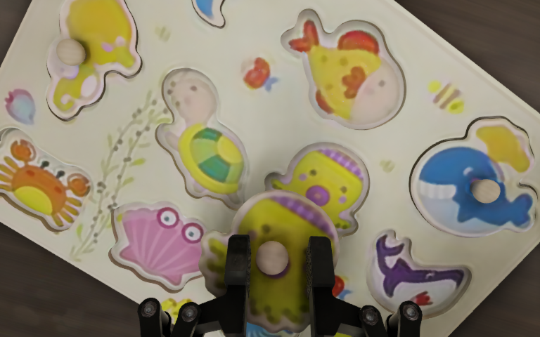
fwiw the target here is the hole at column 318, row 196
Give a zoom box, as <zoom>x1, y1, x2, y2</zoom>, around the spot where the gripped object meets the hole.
<zoom>130, 17, 450, 337</zoom>
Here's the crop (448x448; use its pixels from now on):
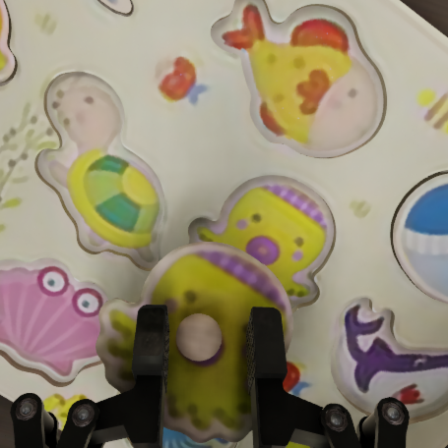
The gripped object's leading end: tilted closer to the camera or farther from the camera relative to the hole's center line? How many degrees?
farther, 20 degrees
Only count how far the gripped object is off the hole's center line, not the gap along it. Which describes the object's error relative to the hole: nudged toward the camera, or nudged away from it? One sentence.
It's nudged away from the camera.
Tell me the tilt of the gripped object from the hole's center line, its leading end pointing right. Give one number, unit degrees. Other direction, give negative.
-4
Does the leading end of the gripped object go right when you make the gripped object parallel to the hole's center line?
yes
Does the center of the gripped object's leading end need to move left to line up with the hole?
no
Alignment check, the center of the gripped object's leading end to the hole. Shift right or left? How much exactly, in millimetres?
right, 27.6 mm
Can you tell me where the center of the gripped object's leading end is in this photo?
(197, 341)
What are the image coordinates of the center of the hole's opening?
(263, 250)
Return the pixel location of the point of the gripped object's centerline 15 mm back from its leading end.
(197, 350)
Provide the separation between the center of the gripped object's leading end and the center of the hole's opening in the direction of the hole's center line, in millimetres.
50.3 mm
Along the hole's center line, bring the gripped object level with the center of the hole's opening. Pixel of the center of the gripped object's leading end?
(199, 280)
